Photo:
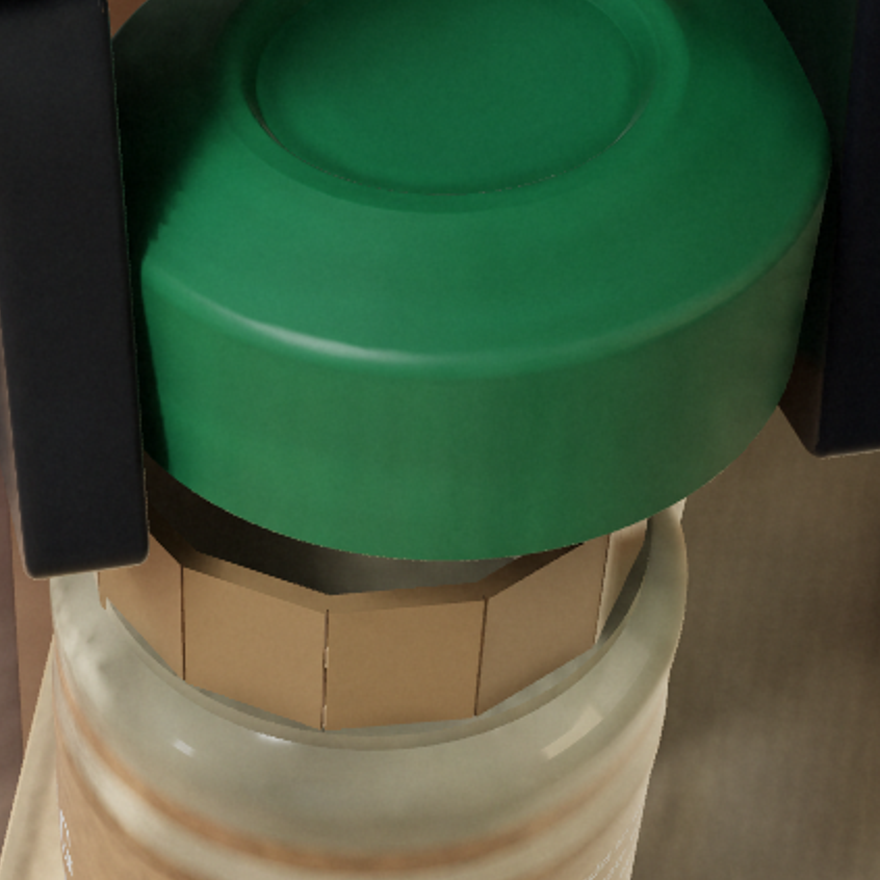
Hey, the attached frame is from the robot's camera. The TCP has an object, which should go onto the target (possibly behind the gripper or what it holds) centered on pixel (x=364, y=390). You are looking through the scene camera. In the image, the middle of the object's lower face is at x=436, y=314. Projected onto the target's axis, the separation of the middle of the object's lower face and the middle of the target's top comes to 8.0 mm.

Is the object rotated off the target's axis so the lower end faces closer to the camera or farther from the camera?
Closer
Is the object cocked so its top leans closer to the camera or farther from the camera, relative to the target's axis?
Farther
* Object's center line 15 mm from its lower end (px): x=444, y=112
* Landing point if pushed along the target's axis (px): x=429, y=405
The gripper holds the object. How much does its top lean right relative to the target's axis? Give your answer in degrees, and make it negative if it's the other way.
-1
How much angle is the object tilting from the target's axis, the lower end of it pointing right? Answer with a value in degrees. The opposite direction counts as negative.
1
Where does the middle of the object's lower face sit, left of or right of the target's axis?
Right
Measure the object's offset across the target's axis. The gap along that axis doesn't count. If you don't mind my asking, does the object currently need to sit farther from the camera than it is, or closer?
farther
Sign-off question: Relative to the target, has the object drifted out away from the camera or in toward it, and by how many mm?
In toward the camera, 1.0 mm
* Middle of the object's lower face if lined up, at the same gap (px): x=368, y=299
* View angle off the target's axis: 42°
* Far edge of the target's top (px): x=378, y=190
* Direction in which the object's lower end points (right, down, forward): [0.13, 0.67, 0.73]
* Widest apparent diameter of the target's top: 576 px
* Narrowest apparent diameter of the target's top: 418 px
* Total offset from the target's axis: 4.1 mm
